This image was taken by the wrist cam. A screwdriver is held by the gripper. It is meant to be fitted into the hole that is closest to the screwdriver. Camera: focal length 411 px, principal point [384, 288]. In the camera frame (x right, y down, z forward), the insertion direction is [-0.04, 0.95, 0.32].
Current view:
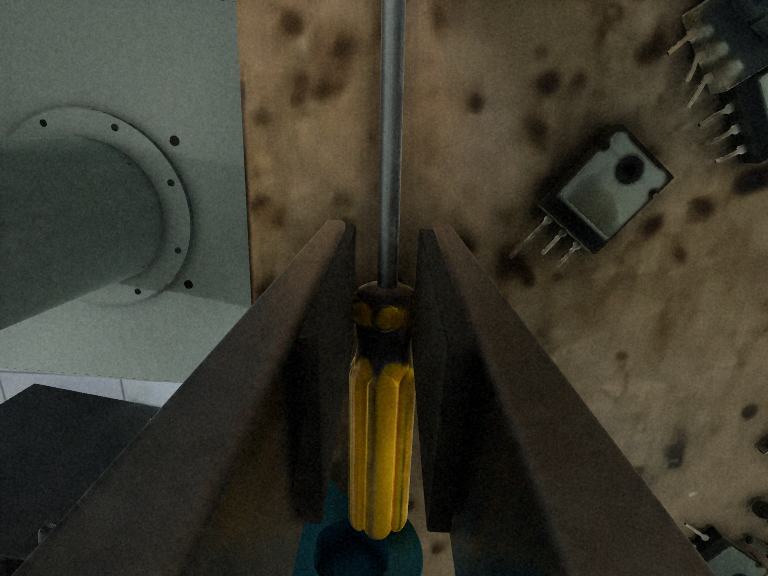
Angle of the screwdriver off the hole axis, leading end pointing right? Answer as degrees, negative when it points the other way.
1
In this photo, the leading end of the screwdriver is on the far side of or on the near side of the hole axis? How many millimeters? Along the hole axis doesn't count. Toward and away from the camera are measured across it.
far side, 10 mm
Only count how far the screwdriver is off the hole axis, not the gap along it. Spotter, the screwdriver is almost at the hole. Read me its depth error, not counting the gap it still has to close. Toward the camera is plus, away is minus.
-10 mm
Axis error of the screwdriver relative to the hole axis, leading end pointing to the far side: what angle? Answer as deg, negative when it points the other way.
0
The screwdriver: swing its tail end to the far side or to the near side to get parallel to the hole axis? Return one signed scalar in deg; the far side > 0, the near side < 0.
0
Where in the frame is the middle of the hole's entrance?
[351, 550]
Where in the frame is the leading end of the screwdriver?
[377, 517]
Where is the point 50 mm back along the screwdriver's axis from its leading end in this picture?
[382, 358]
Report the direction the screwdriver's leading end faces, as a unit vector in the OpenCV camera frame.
[-0.03, 0.95, 0.31]
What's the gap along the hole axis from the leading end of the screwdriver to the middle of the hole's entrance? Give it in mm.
1 mm
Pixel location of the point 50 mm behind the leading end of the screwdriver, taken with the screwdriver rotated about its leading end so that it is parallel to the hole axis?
[384, 358]
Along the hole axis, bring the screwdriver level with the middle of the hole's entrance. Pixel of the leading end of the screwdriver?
[377, 519]
